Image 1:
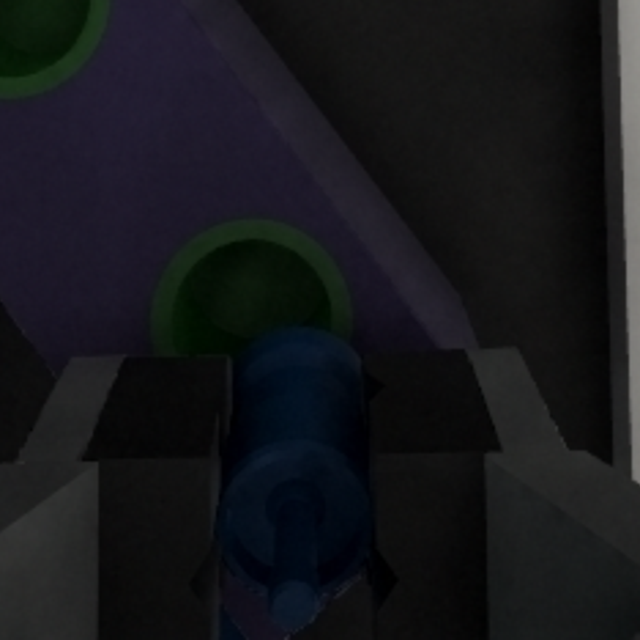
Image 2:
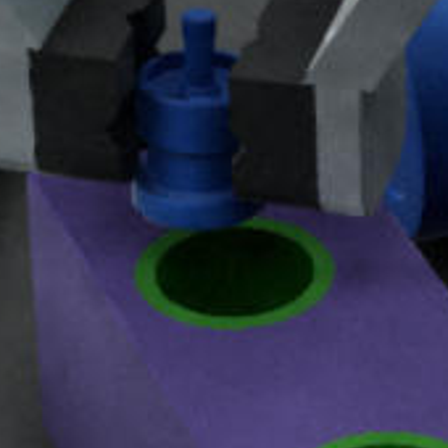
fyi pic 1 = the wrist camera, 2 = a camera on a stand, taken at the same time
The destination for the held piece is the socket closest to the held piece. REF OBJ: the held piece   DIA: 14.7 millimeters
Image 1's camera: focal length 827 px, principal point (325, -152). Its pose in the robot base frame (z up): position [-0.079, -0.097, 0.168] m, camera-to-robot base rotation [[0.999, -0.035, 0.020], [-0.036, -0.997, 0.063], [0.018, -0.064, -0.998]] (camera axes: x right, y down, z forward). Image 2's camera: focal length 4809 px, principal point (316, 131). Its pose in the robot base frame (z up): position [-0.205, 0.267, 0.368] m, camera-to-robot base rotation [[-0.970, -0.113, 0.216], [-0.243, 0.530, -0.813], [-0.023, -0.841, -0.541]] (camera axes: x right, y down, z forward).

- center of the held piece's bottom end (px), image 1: (297, 395)
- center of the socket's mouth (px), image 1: (251, 322)
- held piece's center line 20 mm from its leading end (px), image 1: (294, 579)
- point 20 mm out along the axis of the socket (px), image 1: (234, 445)
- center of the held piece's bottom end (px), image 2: (200, 200)
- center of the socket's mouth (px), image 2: (234, 271)
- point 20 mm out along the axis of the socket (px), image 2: (228, 114)
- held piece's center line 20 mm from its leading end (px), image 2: (198, 34)
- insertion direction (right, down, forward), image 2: [0.02, 0.84, 0.54]
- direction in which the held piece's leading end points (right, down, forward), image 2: [0.00, 0.89, 0.46]
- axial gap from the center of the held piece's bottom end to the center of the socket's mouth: 5.5 mm
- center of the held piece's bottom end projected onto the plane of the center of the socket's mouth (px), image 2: (202, 242)
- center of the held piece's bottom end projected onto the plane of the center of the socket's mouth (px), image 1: (298, 364)
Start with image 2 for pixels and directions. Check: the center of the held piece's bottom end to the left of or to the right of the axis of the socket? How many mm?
left, 3.4 mm
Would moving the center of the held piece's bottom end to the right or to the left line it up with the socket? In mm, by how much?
right, 3.4 mm
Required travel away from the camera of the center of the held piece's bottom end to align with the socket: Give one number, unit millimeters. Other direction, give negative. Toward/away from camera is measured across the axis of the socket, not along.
-5.8
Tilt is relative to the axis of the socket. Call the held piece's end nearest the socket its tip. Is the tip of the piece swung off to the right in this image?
No.
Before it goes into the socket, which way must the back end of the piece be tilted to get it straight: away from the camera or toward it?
The back end must be tilted 5° toward the camera.
